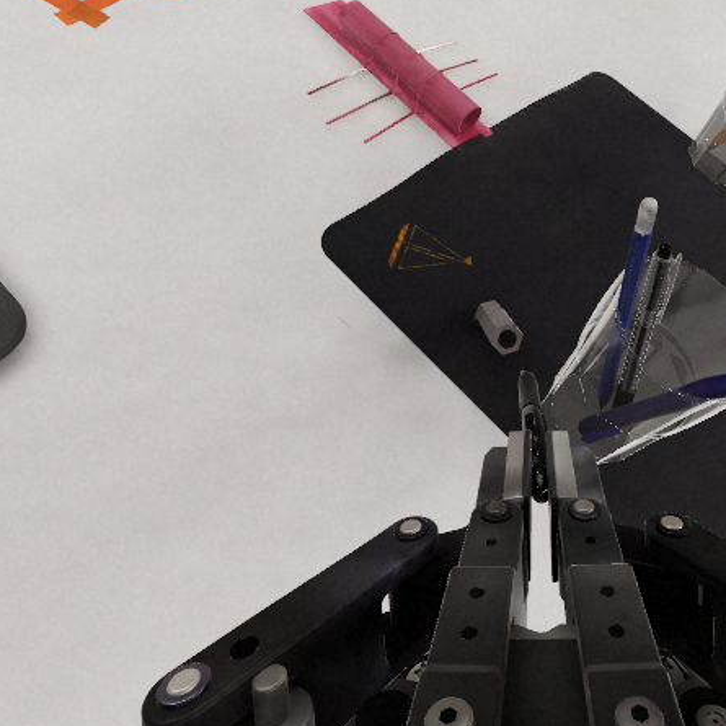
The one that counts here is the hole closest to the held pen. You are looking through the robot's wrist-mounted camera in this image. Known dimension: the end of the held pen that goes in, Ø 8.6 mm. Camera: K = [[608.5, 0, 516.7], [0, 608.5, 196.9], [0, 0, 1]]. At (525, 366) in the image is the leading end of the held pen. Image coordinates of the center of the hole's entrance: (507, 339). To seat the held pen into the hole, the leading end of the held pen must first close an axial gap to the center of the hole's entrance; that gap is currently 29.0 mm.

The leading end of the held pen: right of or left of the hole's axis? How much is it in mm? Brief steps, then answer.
Leading end at (525, 366), hole at (507, 339)
Gap along the axis ≈ 29.0 mm
Pushed straight in, it lands at (513, 349)
Its miss has a component of 6.4 px right
Scale that way ≈ 1.8 px/mm
Offset = 6.4 / 1.8 = 3.6 mm
Answer: Right, 3.6 mm
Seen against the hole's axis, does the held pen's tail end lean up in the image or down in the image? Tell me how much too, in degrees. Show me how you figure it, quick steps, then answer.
Leading end at (525, 366)
50 mm back along its center line: (529, 399)
If it were straight, that would be at (551, 405)
The difference has a component of 6.9 px up in the image
At about 2.34 px/mm, that's 6.9 / 2.34 = 2.9 mm
Its tail end leans asin(2.9 / 50) = 3° that way, so its leading end points down in the image
Answer: Up, 3°
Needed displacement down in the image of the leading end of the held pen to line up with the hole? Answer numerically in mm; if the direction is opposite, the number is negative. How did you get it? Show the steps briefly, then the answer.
Leading end at (525, 366), hole at (507, 339)
Gap along the axis ≈ 29.0 mm
Pushed straight in, it lands at (513, 349)
Its miss has a component of 10.9 px down in the image
Scale that way ≈ 1.81 px/mm
Offset = 10.9 / 1.81 = 6.0 mm
Answer: -6.0
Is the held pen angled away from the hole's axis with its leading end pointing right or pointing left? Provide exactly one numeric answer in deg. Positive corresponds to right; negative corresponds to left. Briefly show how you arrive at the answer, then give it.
Leading end at (525, 366)
50 mm back along its center line: (529, 399)
If it were straight, that would be at (551, 405)
The difference has a component of 21.6 px left
At about 2.33 px/mm, that's 21.6 / 2.33 = 9.3 mm
Its tail end leans asin(9.3 / 50) = 11° that way, so its leading end points right
Answer: 11
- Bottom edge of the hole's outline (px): (507, 348)
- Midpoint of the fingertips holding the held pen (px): (538, 462)
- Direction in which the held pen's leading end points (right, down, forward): [-0.02, 0.01, 1.00]
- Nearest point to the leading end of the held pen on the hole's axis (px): (518, 355)
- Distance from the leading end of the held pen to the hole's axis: 7.0 mm
